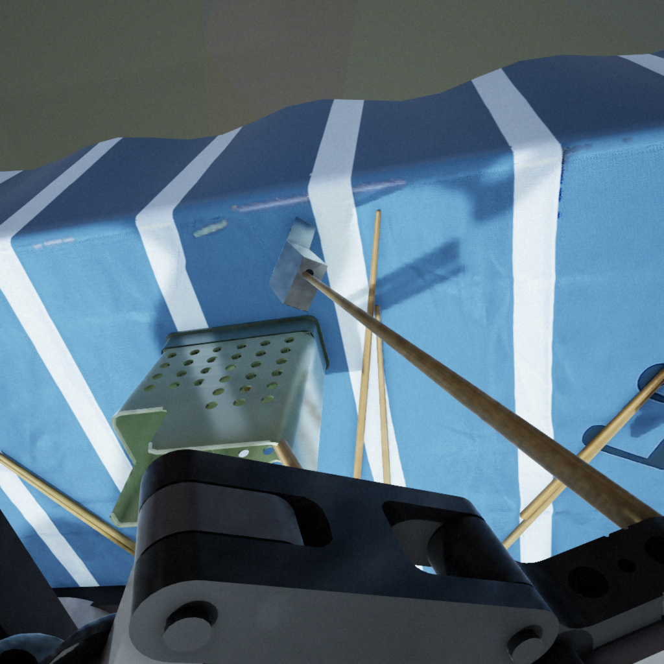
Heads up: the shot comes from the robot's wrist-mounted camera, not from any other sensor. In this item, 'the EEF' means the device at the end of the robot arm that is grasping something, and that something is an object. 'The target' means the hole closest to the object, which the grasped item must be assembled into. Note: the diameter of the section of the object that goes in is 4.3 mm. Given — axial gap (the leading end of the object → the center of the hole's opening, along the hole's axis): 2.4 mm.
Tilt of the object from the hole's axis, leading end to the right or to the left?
Left

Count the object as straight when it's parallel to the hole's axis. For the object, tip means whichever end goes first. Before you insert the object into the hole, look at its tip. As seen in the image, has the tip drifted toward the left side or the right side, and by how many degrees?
The left side, 2 degrees

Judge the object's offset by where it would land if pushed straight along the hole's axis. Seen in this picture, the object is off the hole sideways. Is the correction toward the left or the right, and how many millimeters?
Toward the right, 4.0 mm

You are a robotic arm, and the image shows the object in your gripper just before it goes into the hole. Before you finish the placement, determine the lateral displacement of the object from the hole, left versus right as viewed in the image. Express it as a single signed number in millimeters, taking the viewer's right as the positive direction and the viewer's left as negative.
-4.0 mm

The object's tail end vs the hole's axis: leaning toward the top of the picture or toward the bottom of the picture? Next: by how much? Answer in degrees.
Up, 3°

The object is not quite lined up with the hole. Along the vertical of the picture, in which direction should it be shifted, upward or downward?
Downward
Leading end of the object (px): [303, 273]
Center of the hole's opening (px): [308, 273]
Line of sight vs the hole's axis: 26°
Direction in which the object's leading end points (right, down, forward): [-0.38, -0.34, 0.86]
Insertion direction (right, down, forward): [-0.34, -0.40, 0.85]
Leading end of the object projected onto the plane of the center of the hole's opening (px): [302, 272]
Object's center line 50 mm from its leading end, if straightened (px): [332, 303]
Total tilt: 4°
